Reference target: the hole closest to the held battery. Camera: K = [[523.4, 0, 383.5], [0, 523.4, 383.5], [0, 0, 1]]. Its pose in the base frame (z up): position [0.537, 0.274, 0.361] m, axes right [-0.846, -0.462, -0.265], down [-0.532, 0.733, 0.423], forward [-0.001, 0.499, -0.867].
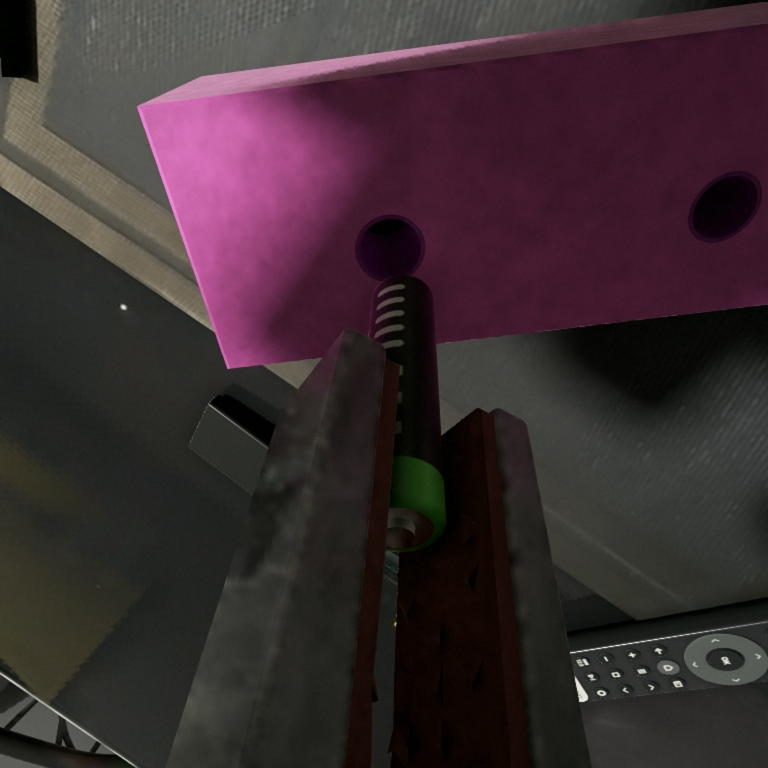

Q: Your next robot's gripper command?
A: Swing the held battery's back end 6 deg right and 6 deg to the near side, pivoting on its leading end. Shift the held battery 0.0020 m to the far side. Then guide it straight in.
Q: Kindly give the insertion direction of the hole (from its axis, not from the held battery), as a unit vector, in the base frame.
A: [0.35, 0.00, -0.94]
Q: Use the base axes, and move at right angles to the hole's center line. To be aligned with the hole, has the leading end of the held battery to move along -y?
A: no
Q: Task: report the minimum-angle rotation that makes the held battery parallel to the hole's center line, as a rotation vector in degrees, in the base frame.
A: [8, -2, 3]
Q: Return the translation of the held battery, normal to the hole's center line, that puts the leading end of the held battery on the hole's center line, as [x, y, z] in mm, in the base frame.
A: [-0.6, 2.0, -0.2]
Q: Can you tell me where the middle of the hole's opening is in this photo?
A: (390, 249)
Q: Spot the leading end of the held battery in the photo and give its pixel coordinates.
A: (402, 300)
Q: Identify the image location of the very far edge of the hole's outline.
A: (395, 278)
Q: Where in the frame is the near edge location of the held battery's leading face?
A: (397, 272)
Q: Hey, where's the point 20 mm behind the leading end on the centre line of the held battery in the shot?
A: (400, 380)
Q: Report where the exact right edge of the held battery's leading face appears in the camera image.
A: (433, 296)
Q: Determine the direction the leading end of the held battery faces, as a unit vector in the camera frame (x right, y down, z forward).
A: [0.04, -0.67, 0.74]
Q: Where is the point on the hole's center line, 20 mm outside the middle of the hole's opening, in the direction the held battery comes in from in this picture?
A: (397, 291)
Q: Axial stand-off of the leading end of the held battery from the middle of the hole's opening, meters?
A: 0.0275 m
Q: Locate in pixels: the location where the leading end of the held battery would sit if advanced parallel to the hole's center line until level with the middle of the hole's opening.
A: (392, 240)
